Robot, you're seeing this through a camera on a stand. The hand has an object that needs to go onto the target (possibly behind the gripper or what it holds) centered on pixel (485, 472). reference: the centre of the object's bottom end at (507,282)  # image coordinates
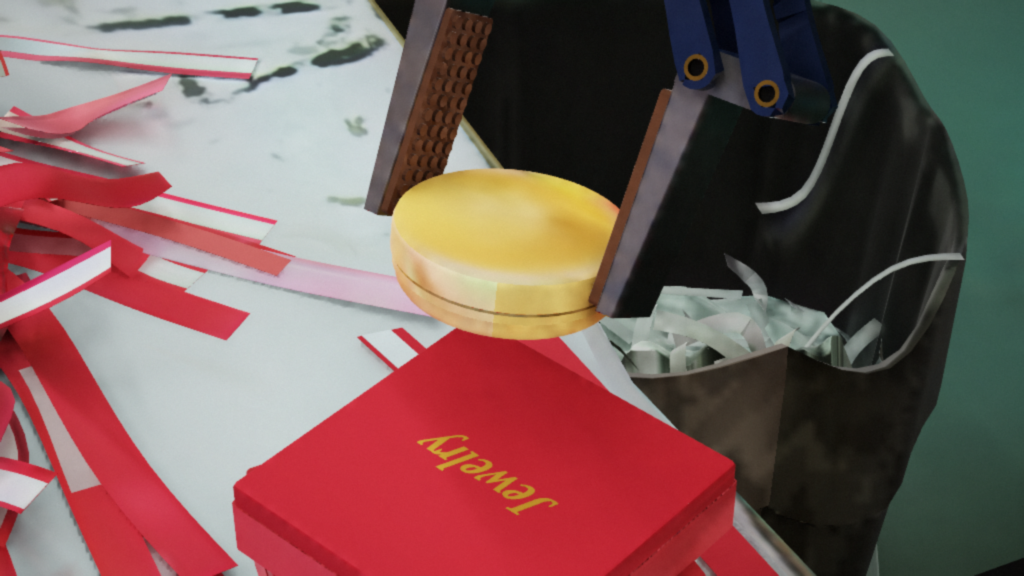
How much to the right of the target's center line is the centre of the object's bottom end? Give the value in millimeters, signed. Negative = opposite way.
+5.7
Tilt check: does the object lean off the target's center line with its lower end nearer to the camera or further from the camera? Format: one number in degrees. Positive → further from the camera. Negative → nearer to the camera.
-8
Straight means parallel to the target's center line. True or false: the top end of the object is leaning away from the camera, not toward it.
True
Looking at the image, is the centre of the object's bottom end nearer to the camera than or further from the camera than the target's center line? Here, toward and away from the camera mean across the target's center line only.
Further
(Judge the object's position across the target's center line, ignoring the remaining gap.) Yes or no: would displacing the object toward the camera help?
Yes
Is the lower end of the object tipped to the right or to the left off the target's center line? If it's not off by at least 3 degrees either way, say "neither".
Left
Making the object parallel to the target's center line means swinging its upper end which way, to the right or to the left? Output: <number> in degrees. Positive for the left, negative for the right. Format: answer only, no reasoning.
+6
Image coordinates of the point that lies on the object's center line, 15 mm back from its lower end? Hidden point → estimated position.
(513,229)
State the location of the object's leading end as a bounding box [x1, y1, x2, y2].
[395, 227, 618, 342]
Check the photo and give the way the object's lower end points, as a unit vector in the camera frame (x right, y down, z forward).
[-0.10, 0.86, 0.50]
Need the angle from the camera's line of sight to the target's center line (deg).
47 degrees
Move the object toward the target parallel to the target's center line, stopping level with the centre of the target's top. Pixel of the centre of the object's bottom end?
(507,396)
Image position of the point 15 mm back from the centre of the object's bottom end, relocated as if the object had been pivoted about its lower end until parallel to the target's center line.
(507,233)
